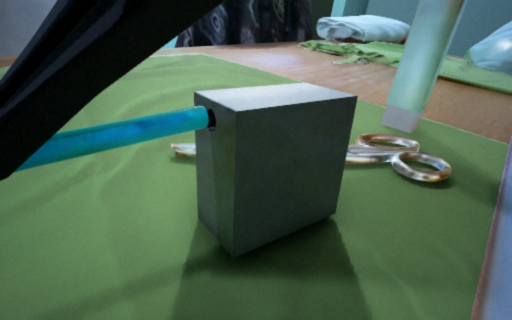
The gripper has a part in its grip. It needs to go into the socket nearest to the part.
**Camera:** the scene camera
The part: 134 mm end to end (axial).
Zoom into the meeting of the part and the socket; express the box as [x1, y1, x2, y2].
[100, 30, 230, 160]
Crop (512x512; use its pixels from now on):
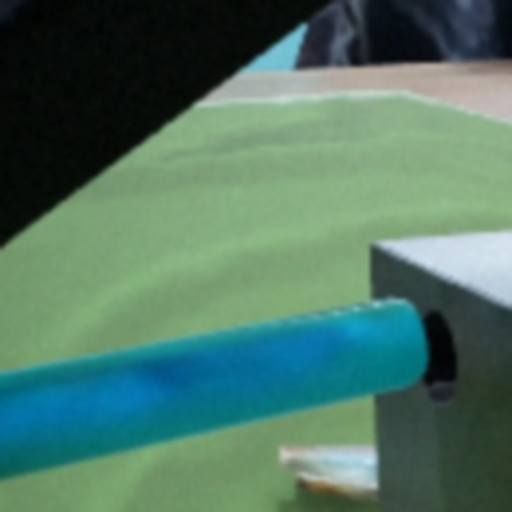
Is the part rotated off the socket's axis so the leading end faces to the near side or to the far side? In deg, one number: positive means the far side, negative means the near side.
-3
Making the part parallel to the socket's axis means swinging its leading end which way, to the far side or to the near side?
far side
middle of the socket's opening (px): (437, 359)
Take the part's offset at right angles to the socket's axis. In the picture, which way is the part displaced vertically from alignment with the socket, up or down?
Up
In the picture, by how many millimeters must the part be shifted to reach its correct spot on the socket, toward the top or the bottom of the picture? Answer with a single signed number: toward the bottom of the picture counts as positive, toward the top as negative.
+2.0 mm
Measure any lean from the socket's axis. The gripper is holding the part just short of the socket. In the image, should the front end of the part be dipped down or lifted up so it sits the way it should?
down
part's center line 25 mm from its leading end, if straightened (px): (112, 379)
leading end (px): (414, 339)
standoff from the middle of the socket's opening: 2.7 mm
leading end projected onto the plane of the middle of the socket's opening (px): (442, 335)
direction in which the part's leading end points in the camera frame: [0.83, -0.27, 0.48]
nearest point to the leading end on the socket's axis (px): (409, 363)
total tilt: 5°
